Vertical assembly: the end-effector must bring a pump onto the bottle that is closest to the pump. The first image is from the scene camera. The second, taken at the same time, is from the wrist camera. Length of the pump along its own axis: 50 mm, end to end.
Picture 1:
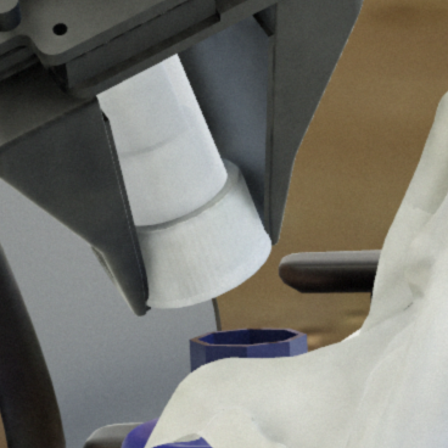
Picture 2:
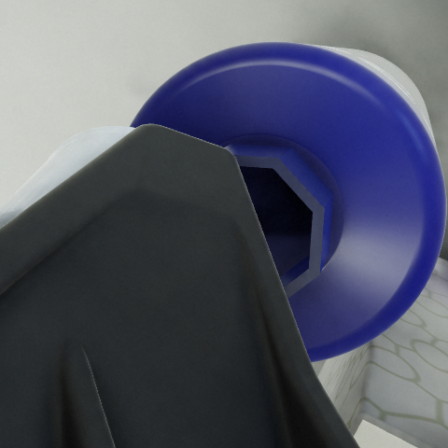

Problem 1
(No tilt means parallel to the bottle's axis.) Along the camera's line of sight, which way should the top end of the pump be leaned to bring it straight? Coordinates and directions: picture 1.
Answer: Away from the camera
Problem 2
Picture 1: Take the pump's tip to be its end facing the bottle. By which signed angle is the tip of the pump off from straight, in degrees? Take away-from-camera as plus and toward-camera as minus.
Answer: +19°
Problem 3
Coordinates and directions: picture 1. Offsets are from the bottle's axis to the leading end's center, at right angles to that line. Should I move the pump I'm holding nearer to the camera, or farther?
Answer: I should move it nearer.
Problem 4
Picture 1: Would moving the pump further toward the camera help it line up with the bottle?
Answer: Yes
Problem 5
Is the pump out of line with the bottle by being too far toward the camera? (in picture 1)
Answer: No
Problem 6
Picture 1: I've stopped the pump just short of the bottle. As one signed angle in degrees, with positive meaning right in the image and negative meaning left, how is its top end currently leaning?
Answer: -18°
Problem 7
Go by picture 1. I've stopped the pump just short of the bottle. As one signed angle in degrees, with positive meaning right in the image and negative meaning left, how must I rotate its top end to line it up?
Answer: 18°
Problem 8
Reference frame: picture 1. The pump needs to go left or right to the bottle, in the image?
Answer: Right
